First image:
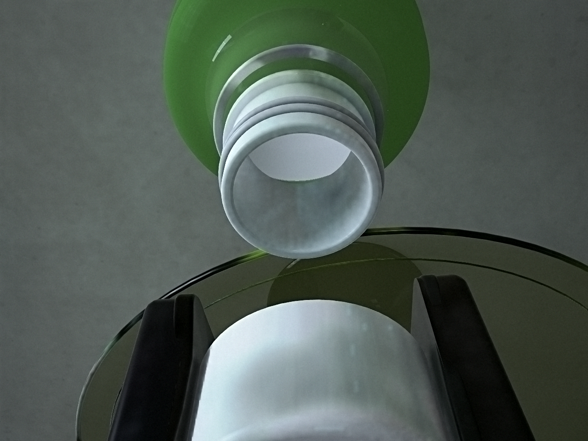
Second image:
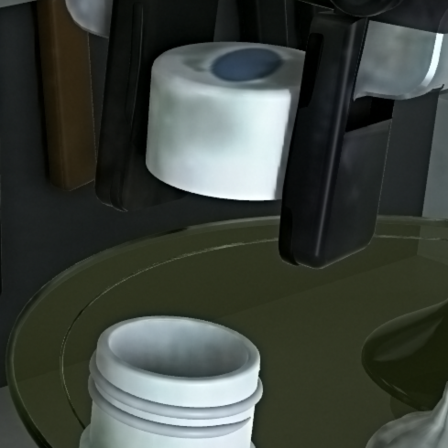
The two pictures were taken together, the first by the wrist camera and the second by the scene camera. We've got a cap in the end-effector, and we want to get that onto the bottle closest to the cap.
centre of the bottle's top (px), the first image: [301, 197]
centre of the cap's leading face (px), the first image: [313, 389]
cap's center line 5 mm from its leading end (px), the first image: [315, 421]
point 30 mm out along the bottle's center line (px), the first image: [310, 339]
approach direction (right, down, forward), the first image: [-0.02, -0.56, 0.83]
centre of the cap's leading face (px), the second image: [239, 166]
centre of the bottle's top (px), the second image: [179, 345]
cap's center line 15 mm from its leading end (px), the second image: [246, 76]
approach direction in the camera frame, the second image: [-0.08, 0.96, 0.27]
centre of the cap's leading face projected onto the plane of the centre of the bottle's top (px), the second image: [223, 325]
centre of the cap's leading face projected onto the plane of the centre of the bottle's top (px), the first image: [305, 258]

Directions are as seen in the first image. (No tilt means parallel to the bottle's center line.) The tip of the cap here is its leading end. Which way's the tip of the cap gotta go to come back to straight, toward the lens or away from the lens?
Toward

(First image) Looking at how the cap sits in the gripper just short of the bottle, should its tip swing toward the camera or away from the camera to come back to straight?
Its tip should swing 4° toward the camera.

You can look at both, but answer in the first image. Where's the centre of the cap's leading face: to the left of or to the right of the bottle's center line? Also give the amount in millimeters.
right, 0.1 mm

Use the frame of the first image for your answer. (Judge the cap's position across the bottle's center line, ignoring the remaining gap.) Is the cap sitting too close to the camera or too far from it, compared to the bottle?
Too far

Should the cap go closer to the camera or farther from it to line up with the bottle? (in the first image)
Closer

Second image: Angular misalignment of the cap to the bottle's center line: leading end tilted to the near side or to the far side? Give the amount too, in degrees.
far side, 4°

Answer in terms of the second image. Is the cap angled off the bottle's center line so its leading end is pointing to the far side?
yes
